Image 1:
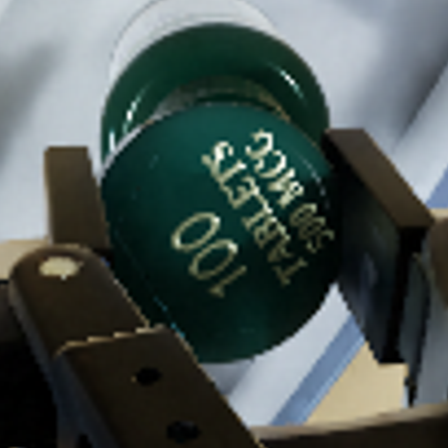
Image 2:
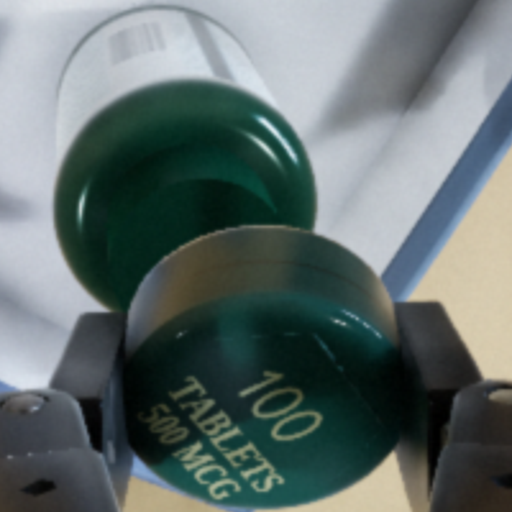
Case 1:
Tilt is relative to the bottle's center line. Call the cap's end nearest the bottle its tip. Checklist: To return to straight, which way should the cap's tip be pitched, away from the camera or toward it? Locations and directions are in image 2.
The tip should be pitched 11.2° away from the camera.
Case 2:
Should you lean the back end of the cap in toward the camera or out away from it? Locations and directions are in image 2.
toward
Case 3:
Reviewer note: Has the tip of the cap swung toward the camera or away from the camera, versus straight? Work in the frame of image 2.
The tip has swung 11.2° toward the camera.
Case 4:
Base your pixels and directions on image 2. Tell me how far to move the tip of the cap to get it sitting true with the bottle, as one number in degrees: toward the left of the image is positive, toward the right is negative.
9.5°
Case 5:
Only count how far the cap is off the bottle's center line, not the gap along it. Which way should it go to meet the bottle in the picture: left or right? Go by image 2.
Left
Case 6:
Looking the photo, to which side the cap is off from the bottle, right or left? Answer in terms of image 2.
Right
